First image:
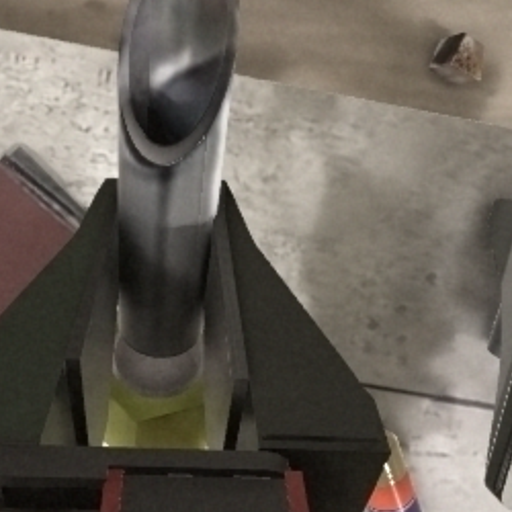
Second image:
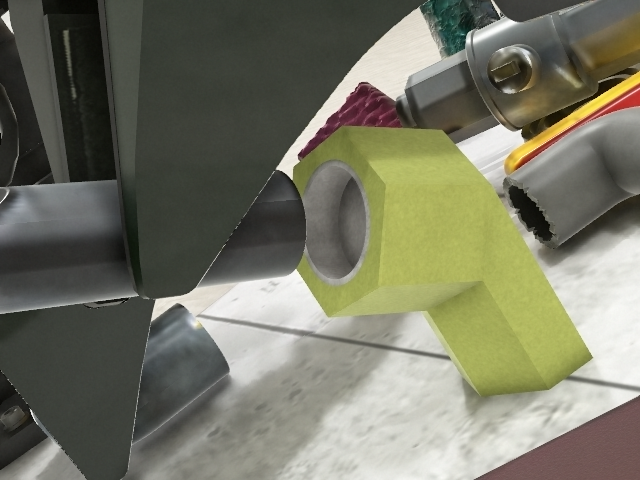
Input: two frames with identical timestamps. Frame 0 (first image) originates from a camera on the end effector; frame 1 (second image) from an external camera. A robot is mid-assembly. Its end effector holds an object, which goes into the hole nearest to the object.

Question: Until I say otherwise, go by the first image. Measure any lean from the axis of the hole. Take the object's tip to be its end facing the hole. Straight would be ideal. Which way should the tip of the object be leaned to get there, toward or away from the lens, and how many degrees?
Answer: Away from the lens, 4°
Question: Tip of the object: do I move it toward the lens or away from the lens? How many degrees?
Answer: Away from the lens, 4°
